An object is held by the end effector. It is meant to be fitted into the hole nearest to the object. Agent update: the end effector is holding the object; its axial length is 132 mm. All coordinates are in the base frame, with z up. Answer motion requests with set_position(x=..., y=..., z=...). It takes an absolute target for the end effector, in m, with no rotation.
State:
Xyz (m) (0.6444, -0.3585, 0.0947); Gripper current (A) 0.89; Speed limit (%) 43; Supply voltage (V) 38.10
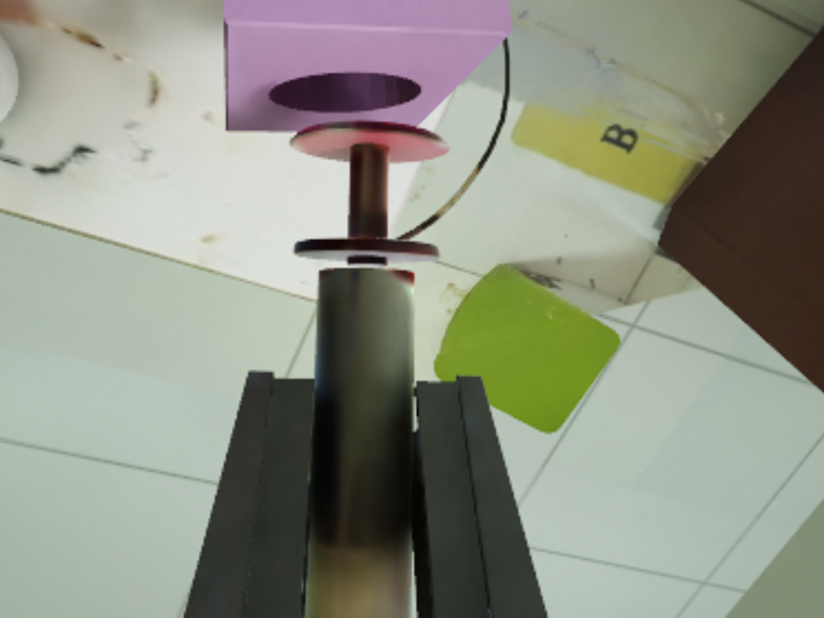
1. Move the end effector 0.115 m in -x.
set_position(x=0.5294, y=-0.3585, z=0.0947)
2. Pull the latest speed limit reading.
43%
